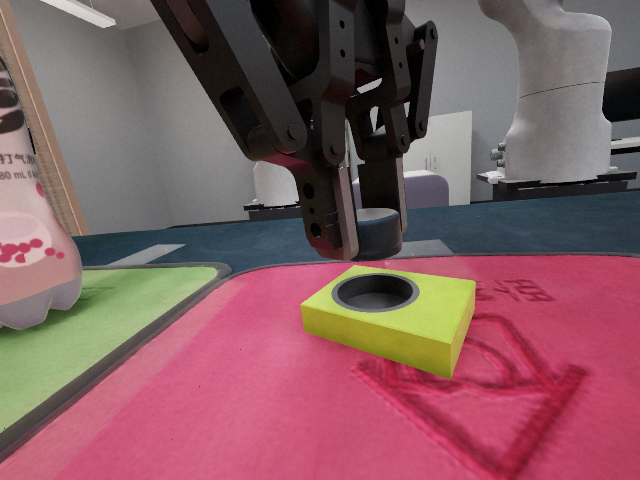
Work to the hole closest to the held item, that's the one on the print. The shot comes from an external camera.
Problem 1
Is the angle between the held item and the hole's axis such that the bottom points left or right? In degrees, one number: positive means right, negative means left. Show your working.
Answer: Bottom at [368, 249]
10 mm back along its center line: [366, 229]
If it were straight, that would be at [366, 229]
The difference has a component of 0.2 px left
At about 2.15 px/mm, that's 0.2 / 2.15 = 0.1 mm
Its rear end leans asin(0.1 / 10) = 1° that way, so its bottom points right
=> 1

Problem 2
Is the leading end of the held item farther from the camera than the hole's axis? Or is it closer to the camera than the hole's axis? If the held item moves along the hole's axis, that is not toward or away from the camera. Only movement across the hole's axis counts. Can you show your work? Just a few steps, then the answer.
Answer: Bottom at [368, 249], hole at [374, 290]
Gap along the axis ≈ 18.5 mm
Pushed straight in, it lands at [370, 285]
Its miss has a component of 5.0 px farther from the camera
Scale that way ≈ 0.91 px/mm
Offset = 5.0 / 0.91 = 5.5 mm
=> Farther

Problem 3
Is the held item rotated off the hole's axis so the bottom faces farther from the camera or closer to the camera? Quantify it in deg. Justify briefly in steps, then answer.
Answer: If it were straight, the held item would be seen about 72° from end-on
It's seen about 71° from end-on
Its rear end leans 72 - 71 = 1° closer to the camera, so its bottom points farther from the camera
=> 1° farther

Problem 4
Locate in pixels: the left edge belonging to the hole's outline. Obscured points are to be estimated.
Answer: [337, 291]

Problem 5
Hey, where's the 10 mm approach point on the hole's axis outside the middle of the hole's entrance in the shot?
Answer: [372, 270]

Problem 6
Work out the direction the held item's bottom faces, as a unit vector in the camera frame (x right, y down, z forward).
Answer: [0.13, 0.95, 0.27]
